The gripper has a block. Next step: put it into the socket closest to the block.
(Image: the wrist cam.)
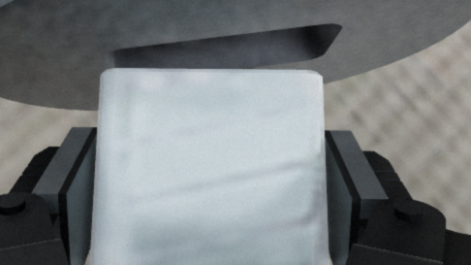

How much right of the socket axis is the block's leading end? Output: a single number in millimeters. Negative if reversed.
-3.7
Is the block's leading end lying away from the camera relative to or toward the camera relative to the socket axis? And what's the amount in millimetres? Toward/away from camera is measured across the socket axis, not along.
Toward, 3.0 mm
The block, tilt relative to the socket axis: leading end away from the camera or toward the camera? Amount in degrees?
0°
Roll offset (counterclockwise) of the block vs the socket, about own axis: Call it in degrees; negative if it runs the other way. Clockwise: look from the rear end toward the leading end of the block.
2
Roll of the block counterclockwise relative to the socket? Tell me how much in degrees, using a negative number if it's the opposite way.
2
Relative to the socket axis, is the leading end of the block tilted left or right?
Right
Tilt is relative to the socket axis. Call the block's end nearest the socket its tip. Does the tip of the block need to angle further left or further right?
Further left
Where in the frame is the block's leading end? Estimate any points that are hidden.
[211, 80]
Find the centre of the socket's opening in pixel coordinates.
[222, 55]
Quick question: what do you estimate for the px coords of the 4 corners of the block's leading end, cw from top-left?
[97, 66], [325, 68], [308, 92], [115, 90]
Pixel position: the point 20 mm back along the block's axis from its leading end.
[210, 161]
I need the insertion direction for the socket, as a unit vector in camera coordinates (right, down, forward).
[-0.13, -0.95, 0.27]
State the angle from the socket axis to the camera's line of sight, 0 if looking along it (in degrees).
75°
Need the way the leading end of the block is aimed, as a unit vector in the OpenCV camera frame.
[0.02, -0.97, 0.26]
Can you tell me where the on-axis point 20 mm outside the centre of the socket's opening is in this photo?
[233, 132]
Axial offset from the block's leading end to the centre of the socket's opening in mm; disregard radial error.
6.8 mm
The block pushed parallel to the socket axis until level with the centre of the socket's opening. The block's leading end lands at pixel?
[207, 54]
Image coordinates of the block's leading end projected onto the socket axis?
[226, 81]
